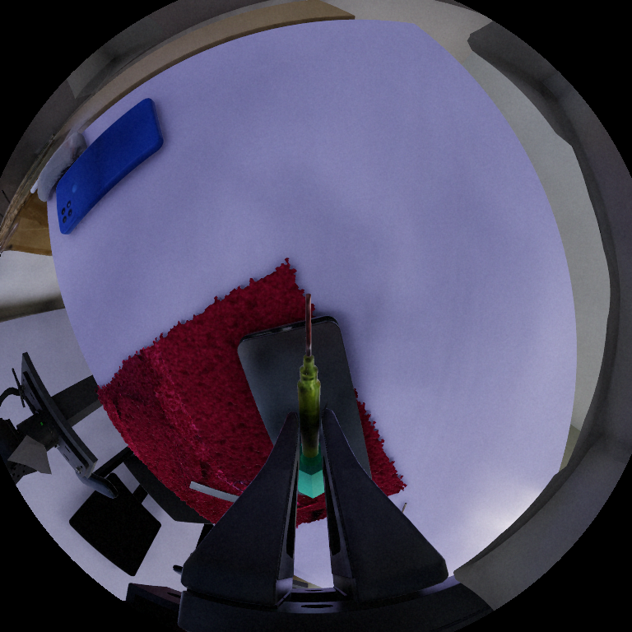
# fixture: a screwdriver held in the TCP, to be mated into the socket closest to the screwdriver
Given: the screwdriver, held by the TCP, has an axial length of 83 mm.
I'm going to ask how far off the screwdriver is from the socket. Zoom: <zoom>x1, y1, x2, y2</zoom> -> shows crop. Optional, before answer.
<zoom>250, 390, 350, 490</zoom>
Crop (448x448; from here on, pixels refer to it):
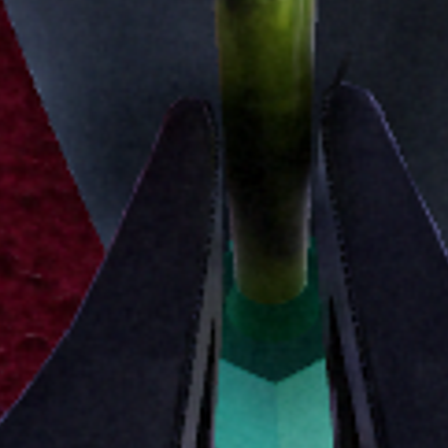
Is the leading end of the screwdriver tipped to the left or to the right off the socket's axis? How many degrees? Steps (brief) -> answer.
Leading end at (270, 278)
30 mm back along its center line: (267, 107)
If it were straight, that would be at (261, 133)
The difference has a component of 6.9 px to the right
At about 10.79 px/mm, that's 6.9 / 10.79 = 0.6 mm
Its back end leans asin(0.6 / 30) = 1° that way, so its leading end points to the left
So: 1° left
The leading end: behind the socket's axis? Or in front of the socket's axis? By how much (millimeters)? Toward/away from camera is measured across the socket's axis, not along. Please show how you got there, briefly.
Leading end at (270, 278), socket at (273, 304)
Gap along the axis ≈ 2.3 mm
Pushed straight in, it lands at (271, 287)
Its miss has a component of 16.9 px away from the viewer
Scale that way ≈ 7.48 px/mm
Offset = 16.9 / 7.48 = 2.3 mm
So: 2.3 mm behind
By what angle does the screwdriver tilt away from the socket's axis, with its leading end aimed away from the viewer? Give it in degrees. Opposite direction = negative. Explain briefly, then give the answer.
If it were straight, the screwdriver would be seen about 27° from end-on
It's seen about 33° from end-on
Its back end leans 33 - 27 = 6° away from the viewer, so its leading end points toward the viewer
So: -6
